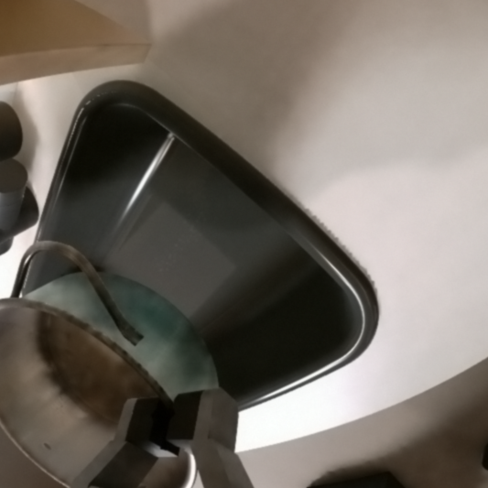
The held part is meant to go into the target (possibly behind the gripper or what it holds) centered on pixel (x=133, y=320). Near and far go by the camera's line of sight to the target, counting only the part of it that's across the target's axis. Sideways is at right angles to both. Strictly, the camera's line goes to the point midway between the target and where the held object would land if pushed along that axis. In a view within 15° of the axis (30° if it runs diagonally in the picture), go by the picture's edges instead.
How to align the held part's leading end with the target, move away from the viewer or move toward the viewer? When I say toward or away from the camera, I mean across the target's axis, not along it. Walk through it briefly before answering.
Leading end at (122, 362), target at (133, 320)
Gap along the axis ≈ 33.3 mm
Pushed straight in, it lands at (156, 325)
Its miss has a component of 11.4 px toward the viewer
Scale that way ≈ 0.97 px/mm
Offset = 11.4 / 0.97 = 11.8 mm
=> away
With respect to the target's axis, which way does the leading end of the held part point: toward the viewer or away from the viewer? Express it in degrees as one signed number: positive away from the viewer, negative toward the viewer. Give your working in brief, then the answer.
If it were straight, the held part would be seen about 62° from end-on
It's seen about 47° from end-on
Its back end leans 62 - 47 = 15° toward the viewer, so its leading end points away from the viewer
=> 15
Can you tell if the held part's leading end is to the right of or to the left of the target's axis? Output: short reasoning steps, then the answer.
Leading end at (122, 362), target at (133, 320)
Gap along the axis ≈ 33.3 mm
Pushed straight in, it lands at (156, 325)
Its miss has a component of 19.4 px to the right
Scale that way ≈ 1.66 px/mm
Offset = 19.4 / 1.66 = 11.7 mm
=> right
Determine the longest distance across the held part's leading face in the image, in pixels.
181
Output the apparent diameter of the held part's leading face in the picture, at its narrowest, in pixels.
126
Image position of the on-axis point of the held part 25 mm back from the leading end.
(96, 389)
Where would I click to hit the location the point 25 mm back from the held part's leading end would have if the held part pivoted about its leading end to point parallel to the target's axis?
(91, 393)
